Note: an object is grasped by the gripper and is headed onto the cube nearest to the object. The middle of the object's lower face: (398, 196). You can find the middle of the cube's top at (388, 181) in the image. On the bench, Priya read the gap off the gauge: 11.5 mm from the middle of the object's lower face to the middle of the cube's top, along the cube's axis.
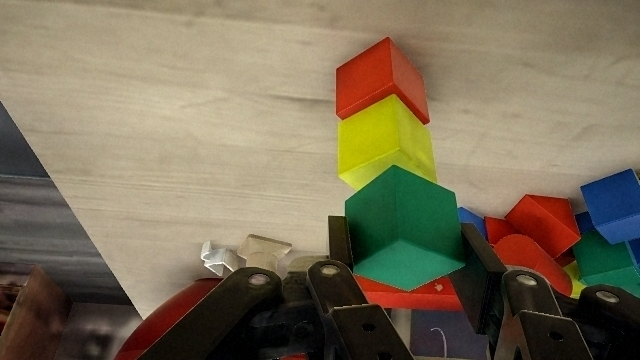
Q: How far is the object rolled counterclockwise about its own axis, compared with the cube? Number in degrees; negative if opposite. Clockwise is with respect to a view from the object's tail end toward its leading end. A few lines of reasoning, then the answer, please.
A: Across its leading end, its midline runs from (367, 182) to (427, 208)
Matched to the cube, that would run from (376, 177) to (418, 213)
So it's rolled about 17° counterclockwise
Answer: 17

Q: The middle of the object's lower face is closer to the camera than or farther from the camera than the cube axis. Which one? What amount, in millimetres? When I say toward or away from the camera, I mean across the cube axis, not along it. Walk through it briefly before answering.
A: Leading end at (398, 196), cube at (388, 181)
Gap along the axis ≈ 11.5 mm
Pushed straight on, it lands at (396, 171)
Its miss has a component of 9.3 px closer to the camera
Scale that way ≈ 1.48 px/mm
Offset = 9.3 / 1.48 = 6.3 mm
Answer: closer, 6.3 mm

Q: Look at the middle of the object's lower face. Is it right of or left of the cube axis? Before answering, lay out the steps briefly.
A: Leading end at (398, 196), cube at (388, 181)
Gap along the axis ≈ 11.5 mm
Pushed straight on, it lands at (396, 171)
Its miss has a component of 8.9 px right
Scale that way ≈ 2.57 px/mm
Offset = 8.9 / 2.57 = 3.5 mm
Answer: right

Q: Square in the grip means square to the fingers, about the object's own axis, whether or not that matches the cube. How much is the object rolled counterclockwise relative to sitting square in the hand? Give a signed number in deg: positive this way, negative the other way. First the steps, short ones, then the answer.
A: Across its leading end, its midline runs from (367, 182) to (427, 208)
Square in the fingers, that would run from (359, 194) to (438, 198)
So it's rolled about 31° clockwise
Answer: -31

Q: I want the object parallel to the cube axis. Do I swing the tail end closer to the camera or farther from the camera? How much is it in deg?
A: 0°

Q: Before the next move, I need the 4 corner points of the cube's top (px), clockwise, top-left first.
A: (336, 176), (399, 148), (439, 186), (379, 209)

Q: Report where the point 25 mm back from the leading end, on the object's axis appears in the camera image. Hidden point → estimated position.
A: (403, 257)

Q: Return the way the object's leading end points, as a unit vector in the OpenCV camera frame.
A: [0.03, -0.81, 0.59]

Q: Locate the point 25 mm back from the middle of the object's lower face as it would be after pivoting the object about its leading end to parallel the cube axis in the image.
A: (403, 257)
